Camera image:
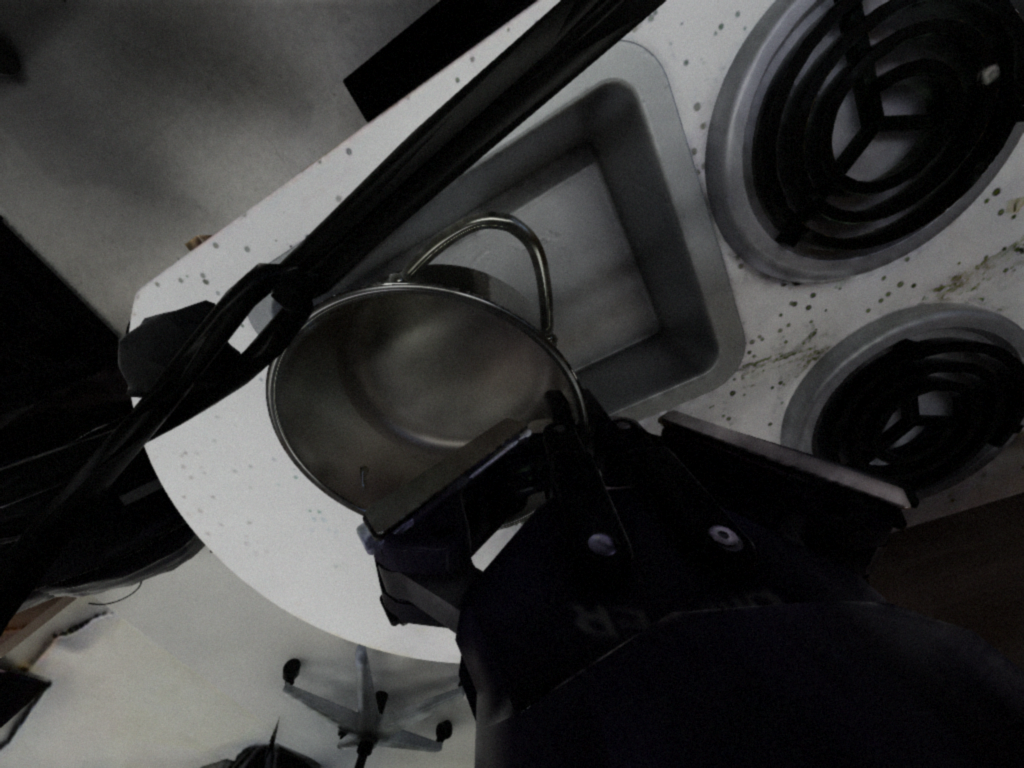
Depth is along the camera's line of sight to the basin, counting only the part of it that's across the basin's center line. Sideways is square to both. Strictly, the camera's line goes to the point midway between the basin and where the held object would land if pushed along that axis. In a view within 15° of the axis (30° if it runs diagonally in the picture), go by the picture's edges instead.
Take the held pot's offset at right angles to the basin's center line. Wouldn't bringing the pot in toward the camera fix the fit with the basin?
Yes

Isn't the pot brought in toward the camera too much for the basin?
No

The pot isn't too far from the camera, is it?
Yes, it is.

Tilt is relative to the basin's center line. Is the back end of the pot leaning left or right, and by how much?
Right, 4.5°

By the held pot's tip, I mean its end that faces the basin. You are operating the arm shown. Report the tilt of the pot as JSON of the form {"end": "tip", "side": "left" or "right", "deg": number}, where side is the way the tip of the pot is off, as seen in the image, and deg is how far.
{"end": "tip", "side": "left", "deg": 4.5}

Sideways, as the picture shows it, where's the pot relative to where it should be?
Too far left

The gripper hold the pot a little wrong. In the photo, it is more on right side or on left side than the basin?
Left side

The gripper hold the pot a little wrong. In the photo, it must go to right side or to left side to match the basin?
Right side

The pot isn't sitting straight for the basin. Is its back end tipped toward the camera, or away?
Away

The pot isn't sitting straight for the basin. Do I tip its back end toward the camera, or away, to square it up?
Toward

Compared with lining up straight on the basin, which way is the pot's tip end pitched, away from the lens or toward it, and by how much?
Toward the lens, 8.8°
